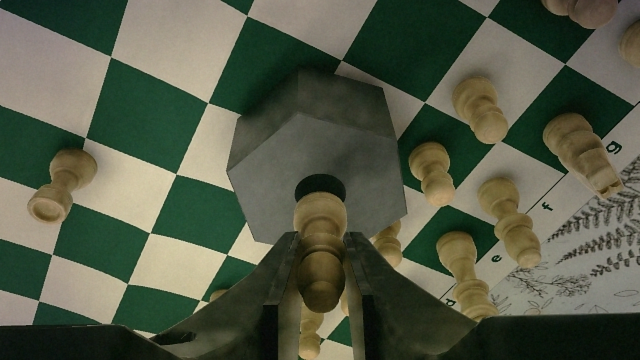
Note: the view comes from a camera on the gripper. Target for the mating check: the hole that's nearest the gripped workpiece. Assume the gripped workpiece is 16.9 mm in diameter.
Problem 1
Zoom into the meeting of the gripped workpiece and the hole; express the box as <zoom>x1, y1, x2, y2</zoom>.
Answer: <zoom>240, 120, 480, 360</zoom>
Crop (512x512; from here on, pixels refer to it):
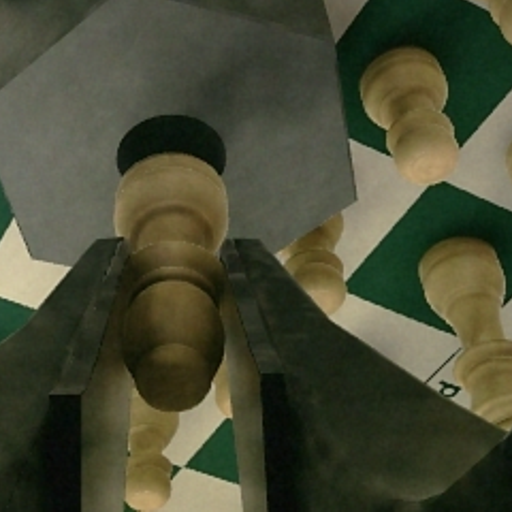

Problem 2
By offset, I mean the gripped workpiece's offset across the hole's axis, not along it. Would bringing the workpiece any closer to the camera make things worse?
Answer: Yes

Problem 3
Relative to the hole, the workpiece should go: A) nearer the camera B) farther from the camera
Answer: B

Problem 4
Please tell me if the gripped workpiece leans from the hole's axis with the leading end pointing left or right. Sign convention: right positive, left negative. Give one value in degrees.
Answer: 1

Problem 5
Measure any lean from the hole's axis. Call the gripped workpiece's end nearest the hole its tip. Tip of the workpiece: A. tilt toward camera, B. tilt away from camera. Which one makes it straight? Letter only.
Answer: A

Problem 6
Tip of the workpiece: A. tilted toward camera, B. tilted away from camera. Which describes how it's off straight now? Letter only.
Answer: B

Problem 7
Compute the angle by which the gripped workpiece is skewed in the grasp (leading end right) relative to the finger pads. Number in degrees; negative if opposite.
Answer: 0
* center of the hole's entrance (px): (171, 158)
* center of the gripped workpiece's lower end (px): (171, 200)
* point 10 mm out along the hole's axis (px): (173, 199)
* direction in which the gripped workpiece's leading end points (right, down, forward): [-0.01, -0.46, 0.89]
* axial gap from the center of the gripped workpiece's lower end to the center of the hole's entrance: 12.1 mm
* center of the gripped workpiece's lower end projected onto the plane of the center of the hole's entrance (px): (169, 150)
